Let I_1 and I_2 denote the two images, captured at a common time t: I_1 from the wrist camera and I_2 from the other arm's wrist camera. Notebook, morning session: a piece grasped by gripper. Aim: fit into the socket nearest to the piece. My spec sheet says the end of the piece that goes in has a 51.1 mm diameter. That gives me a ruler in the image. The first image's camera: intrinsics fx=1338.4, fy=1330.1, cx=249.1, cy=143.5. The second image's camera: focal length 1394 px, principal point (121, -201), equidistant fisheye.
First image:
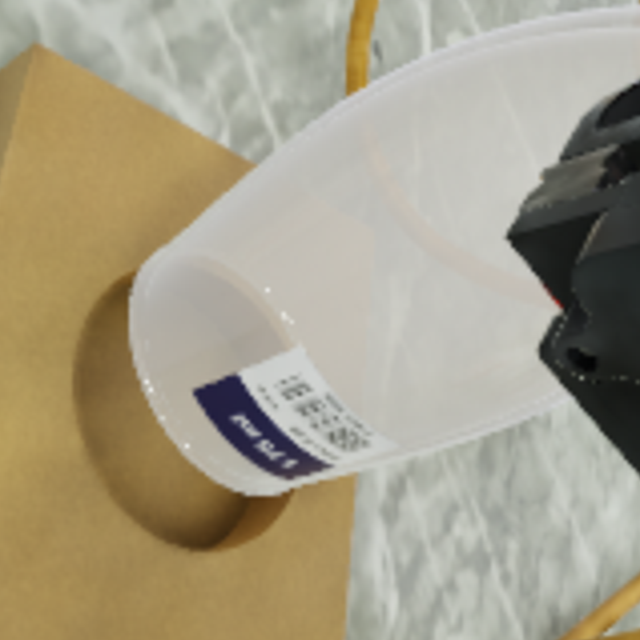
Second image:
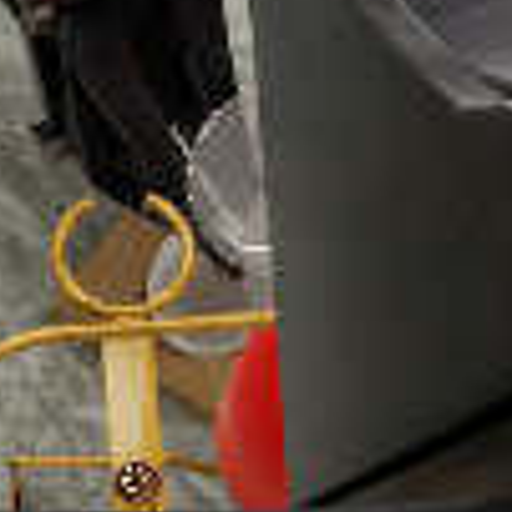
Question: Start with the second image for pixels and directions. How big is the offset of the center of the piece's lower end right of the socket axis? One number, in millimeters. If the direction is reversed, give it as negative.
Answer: 4

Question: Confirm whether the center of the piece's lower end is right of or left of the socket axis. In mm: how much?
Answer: Right, 4 mm

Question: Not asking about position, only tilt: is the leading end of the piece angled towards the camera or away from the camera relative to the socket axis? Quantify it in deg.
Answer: Away, 10°

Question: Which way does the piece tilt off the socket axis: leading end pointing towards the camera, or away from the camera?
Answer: Away

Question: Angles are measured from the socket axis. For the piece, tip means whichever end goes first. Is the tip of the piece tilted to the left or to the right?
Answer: The tip is tilted to the left.

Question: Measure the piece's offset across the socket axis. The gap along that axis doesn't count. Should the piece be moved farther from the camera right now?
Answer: Yes

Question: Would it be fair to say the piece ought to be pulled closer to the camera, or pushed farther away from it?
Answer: pushed

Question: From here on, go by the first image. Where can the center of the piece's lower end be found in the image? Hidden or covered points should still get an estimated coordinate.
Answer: (225, 366)

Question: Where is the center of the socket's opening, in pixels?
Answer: (196, 401)

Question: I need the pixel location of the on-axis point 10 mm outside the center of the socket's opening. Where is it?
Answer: (230, 388)

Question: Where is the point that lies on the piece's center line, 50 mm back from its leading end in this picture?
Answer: (446, 248)

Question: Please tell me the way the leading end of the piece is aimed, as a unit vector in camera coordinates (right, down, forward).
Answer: [-0.72, 0.47, 0.51]

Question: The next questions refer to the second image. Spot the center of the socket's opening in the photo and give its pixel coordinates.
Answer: (192, 305)

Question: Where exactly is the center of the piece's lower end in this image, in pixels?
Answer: (201, 305)

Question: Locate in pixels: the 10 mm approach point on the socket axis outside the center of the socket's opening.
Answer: (193, 297)

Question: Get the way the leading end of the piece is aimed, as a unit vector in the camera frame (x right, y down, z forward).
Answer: [-0.08, 0.52, 0.85]

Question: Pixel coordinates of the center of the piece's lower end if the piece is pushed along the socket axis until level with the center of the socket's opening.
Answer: (201, 311)

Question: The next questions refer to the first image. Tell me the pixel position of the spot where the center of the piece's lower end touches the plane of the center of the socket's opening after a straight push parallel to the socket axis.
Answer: (200, 376)

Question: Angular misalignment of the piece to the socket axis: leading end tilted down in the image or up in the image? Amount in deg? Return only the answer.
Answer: Down, 5°
